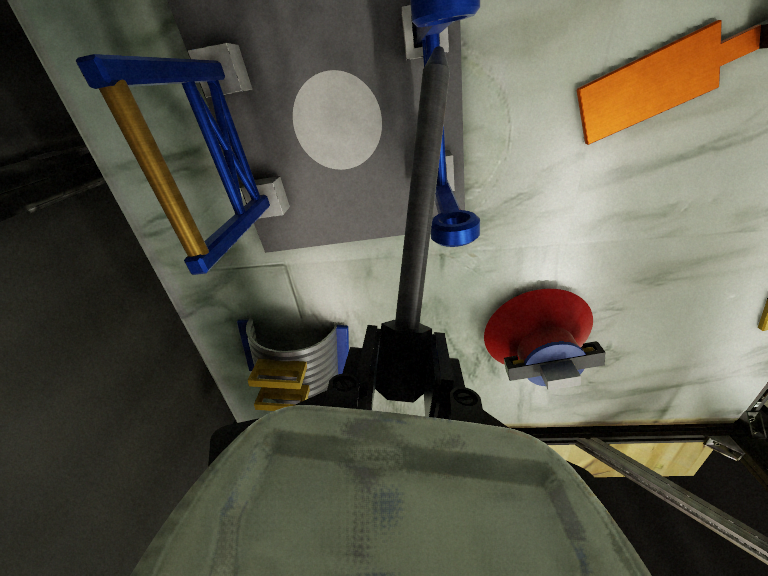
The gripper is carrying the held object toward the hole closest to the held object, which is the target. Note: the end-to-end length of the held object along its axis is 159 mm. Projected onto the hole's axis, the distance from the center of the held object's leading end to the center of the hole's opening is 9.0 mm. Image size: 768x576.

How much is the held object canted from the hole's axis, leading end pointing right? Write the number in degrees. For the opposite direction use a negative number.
10.1
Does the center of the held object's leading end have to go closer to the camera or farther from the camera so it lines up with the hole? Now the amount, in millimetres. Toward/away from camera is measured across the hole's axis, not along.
Hard to tell from this view: somewhere between 3.0 mm closer and 15.0 mm farther. I'd look again from closer, or from another side.
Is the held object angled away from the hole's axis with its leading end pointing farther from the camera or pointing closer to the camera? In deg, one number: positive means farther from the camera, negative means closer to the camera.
27.2
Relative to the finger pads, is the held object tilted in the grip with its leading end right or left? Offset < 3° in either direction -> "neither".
neither
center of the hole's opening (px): (445, 20)
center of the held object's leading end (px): (439, 48)
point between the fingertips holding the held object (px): (402, 352)
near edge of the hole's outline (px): (445, 18)
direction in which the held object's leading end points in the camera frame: [0.10, -0.99, -0.14]
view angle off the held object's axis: 61.8°
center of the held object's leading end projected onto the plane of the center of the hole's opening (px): (437, 22)
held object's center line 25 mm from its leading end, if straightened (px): (442, 112)
